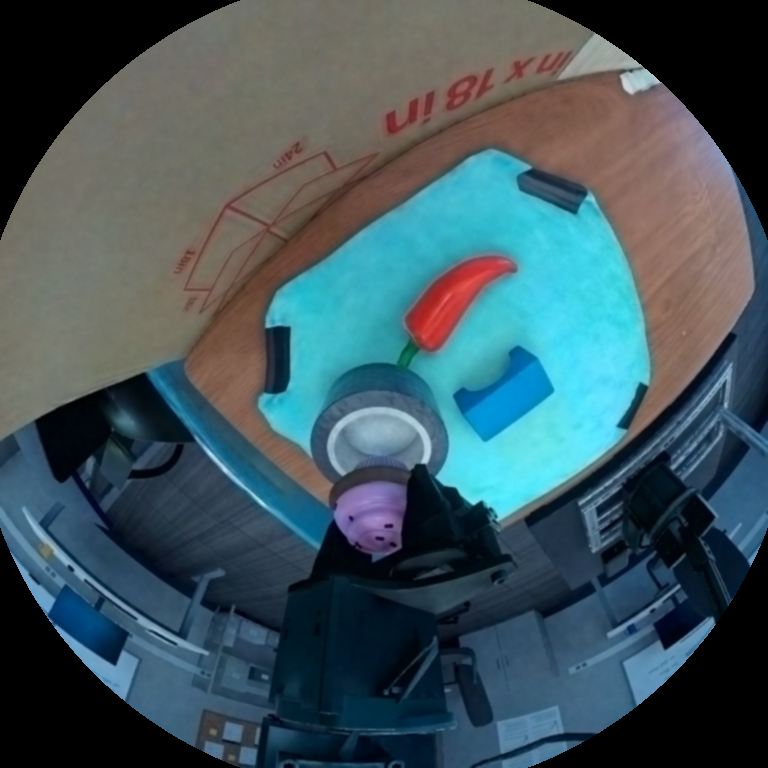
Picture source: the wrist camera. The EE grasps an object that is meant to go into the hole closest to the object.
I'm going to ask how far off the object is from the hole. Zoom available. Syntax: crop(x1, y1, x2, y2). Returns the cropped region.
crop(260, 310, 500, 550)
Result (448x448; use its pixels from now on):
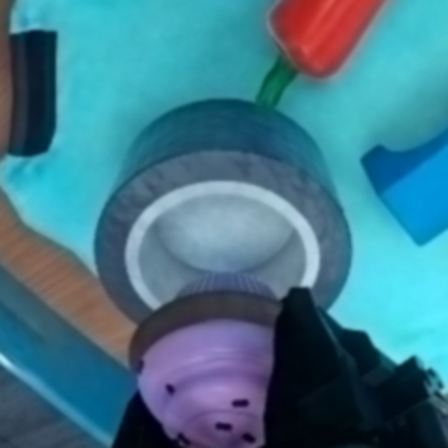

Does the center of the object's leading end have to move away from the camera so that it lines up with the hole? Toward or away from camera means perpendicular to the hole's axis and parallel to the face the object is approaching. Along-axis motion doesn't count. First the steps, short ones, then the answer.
Leading end at [226, 308], hole at [222, 266]
Gap along the axis ≈ 15.4 mm
Pushed straight in, it lands at [226, 275]
Its miss has a component of 9.3 px away from the camera
Scale that way ≈ 2.41 px/mm
Offset = 9.3 / 2.41 = 3.9 mm
So: No

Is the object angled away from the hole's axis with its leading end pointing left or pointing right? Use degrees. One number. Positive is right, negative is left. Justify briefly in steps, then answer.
Leading end at [226, 308]
30 mm back along its center line: [226, 384]
If it were straight, that would be at [225, 385]
The difference has a component of 1.0 px right
At about 3.93 px/mm, that's 1.0 / 3.93 = 0.3 mm
Its back end leans asin(0.3 / 30) = 1° that way, so its leading end points left
So: -1

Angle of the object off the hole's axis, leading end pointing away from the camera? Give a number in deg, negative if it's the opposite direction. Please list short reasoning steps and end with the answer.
Leading end at [226, 308]
30 mm back along its center line: [226, 384]
If it were straight, that would be at [225, 385]
The difference has a component of 1.2 px towards the camera
At about 2.37 px/mm, that's 1.2 / 2.37 = 0.5 mm
Its back end leans asin(0.5 / 30) = 1° that way, so its leading end points away from the camera
So: +1
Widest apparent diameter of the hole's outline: 168 px
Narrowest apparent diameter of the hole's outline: 132 px
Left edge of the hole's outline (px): [138, 263]
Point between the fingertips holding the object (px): [235, 353]
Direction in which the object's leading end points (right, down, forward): [-0.01, -0.40, 0.92]
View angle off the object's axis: 42°
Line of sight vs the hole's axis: 38°
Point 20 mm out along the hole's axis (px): [221, 308]
